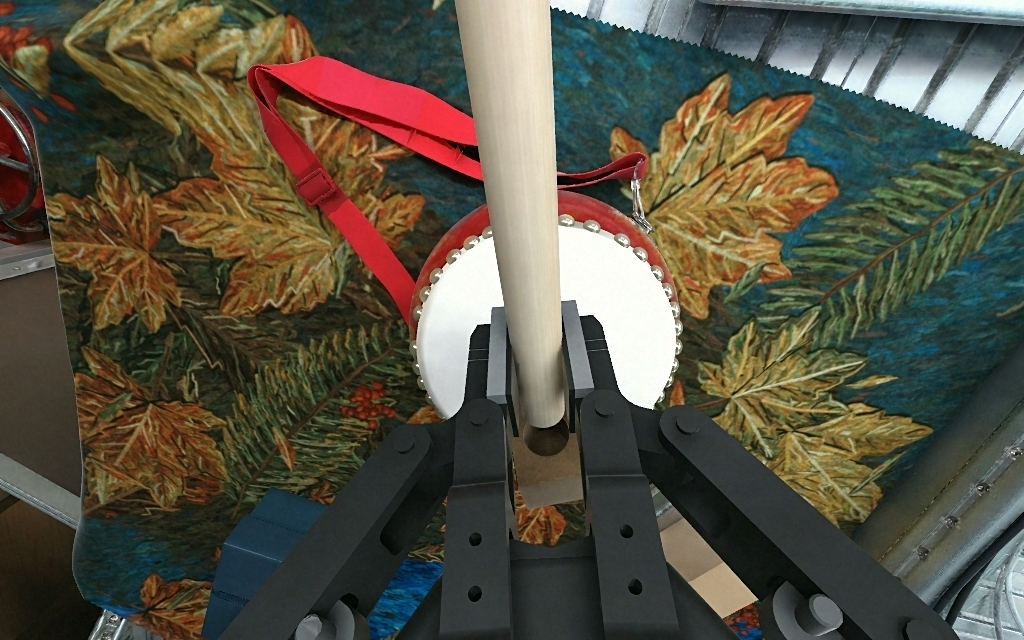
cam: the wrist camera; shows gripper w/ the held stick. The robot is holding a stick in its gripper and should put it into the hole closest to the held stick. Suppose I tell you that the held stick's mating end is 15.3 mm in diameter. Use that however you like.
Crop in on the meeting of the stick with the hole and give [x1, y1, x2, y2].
[430, 260, 660, 490]
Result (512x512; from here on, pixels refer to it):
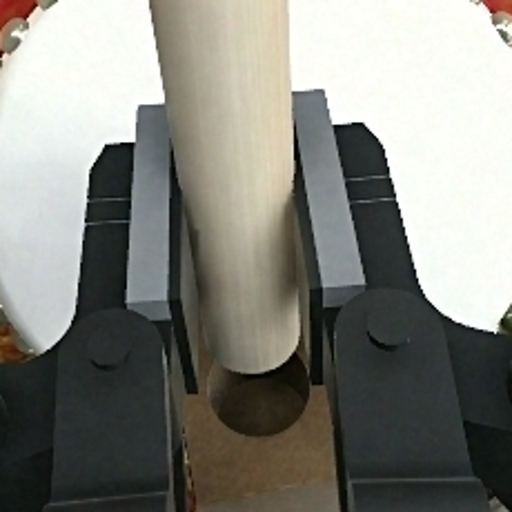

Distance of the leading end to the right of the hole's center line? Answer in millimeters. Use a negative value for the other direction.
0

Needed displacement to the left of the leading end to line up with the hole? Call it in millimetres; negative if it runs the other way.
0

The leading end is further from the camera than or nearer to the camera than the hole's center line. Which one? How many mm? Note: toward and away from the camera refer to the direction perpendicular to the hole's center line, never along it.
Nearer, 1 mm

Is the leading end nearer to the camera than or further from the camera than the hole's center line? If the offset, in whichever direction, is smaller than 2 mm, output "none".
none

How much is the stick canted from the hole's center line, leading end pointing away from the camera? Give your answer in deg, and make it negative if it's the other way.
-14

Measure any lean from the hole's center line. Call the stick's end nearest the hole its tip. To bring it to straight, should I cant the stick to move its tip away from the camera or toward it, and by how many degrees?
Tip away from the camera, 14°
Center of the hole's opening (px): (258,385)
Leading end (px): (252,337)
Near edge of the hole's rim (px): (265,436)
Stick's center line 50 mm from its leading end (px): (228,92)
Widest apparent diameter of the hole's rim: 103 px
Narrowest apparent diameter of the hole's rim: 100 px
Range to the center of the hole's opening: 17.6 cm
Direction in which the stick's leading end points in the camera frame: [0.11, 0.75, 0.65]
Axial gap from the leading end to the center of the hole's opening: 25 mm
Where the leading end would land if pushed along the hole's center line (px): (259,389)
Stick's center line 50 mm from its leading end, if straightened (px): (228,172)
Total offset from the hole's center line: 1 mm
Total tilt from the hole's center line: 15°
